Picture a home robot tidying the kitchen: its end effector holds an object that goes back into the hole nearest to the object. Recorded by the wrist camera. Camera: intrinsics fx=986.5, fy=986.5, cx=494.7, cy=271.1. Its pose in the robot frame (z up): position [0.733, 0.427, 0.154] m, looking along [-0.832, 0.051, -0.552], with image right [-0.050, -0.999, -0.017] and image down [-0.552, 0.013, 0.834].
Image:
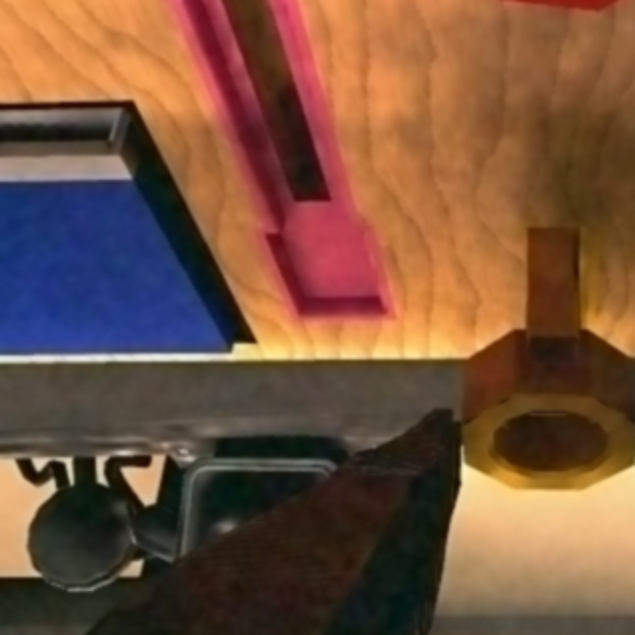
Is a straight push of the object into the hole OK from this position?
No. Tilt the object's tail end 8.6° to the far side, pivoting on its leading end. Move the object 2.4 mm right and 14.1 mm to the far side. Then push it straight in.
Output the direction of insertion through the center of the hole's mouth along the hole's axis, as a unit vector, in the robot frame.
[0.00, 0.00, -1.00]
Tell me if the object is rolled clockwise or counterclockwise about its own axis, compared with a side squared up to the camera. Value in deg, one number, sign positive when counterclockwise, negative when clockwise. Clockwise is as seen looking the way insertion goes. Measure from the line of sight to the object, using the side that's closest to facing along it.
-2.3
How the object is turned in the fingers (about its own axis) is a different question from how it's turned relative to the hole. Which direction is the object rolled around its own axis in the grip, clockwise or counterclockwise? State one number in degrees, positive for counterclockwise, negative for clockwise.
-1.2
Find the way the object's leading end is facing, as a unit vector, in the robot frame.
[-0.15, 0.01, -0.99]
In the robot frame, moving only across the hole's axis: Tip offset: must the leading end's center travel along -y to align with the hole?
yes
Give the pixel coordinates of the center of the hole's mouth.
(560, 290)
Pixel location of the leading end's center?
(547, 301)
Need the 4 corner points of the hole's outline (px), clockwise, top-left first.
(533, 229), (590, 228), (584, 341), (536, 342)
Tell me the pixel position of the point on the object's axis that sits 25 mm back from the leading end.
(550, 429)
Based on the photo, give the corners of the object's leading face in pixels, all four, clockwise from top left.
(527, 225), (572, 225), (564, 366), (525, 366)
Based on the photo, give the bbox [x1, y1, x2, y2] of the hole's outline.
[533, 228, 590, 342]
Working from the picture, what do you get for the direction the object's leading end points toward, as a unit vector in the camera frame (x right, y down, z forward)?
[0.02, -0.74, 0.67]
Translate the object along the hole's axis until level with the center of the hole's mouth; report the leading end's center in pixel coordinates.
(546, 247)
